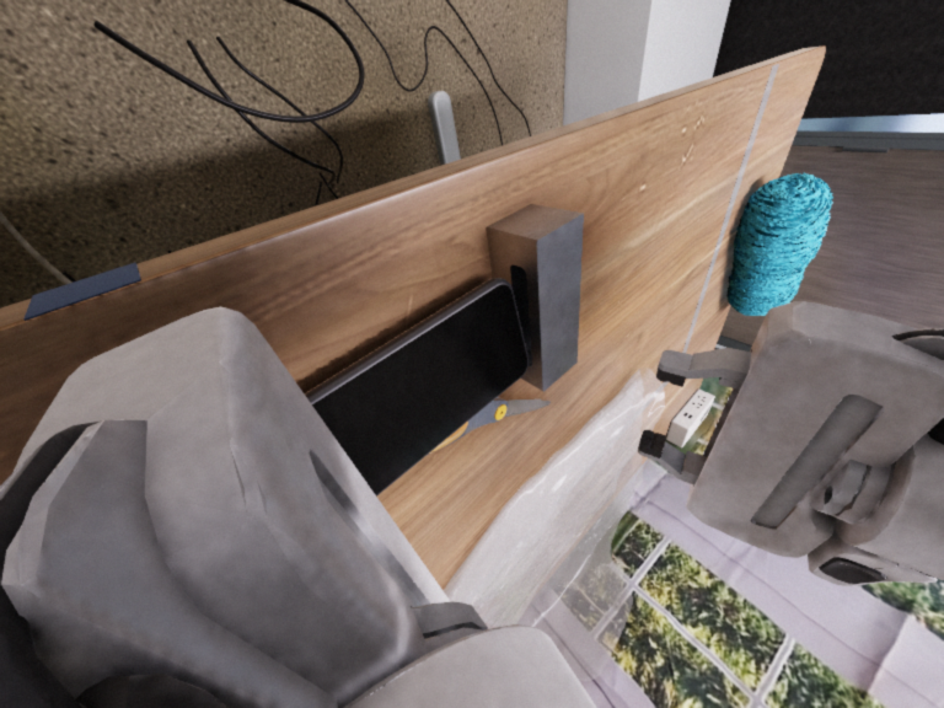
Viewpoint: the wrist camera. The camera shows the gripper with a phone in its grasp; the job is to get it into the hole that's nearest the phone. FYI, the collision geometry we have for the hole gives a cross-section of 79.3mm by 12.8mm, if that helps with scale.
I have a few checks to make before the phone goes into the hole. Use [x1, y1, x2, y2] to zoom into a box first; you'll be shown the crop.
[290, 240, 600, 550]
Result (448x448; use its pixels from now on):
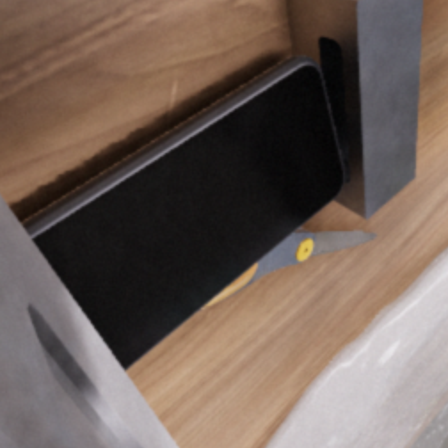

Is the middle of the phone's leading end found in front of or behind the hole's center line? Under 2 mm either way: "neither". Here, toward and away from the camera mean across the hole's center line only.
behind

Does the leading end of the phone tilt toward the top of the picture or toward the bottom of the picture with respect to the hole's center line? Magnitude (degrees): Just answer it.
0°

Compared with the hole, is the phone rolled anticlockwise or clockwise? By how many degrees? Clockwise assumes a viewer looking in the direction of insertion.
anticlockwise, 9°
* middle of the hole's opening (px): (335, 116)
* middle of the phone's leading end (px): (329, 121)
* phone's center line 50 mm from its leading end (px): (248, 180)
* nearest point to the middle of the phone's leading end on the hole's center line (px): (332, 119)
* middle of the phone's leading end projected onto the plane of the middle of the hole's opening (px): (332, 119)
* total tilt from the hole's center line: 1°
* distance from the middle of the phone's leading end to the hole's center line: 3.3 mm
